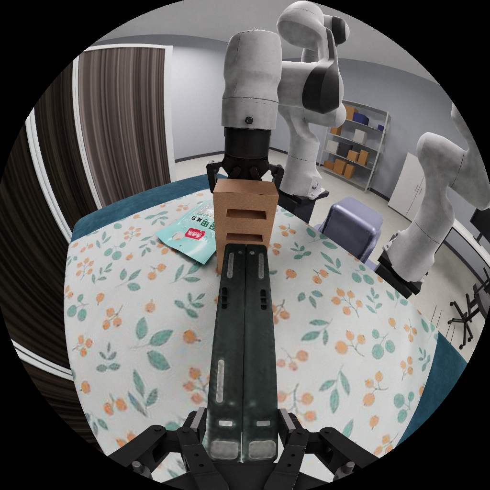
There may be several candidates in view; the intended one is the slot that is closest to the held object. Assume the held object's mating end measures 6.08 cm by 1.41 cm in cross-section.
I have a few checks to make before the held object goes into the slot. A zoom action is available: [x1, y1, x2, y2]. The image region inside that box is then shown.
[120, 160, 380, 420]
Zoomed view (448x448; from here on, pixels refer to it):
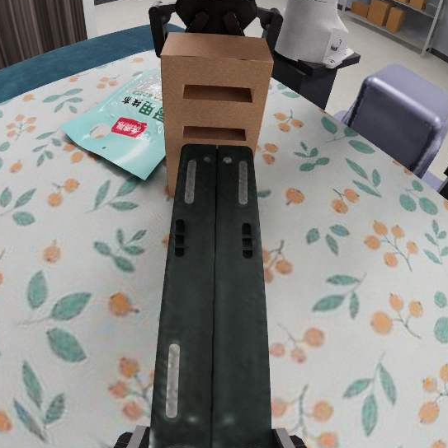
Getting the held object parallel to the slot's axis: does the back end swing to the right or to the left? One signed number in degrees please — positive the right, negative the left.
0
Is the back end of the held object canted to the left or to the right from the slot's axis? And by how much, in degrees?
0°
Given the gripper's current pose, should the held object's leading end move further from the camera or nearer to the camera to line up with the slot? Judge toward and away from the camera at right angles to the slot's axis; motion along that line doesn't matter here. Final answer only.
further
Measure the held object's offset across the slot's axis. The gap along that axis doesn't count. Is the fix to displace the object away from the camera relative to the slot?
Yes
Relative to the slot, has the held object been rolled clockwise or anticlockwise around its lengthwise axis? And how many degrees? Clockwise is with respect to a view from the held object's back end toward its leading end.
1° anticlockwise
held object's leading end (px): [216, 150]
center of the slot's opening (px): [214, 133]
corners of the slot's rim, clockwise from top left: [182, 125], [248, 129], [246, 141], [182, 137]
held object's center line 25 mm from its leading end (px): [216, 171]
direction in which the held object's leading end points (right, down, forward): [0.02, -0.67, 0.74]
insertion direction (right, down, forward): [0.01, -0.68, 0.74]
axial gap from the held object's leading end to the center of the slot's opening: 25.7 mm
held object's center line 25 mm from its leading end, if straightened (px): [216, 171]
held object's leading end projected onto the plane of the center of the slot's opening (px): [216, 131]
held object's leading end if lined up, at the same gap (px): [214, 152]
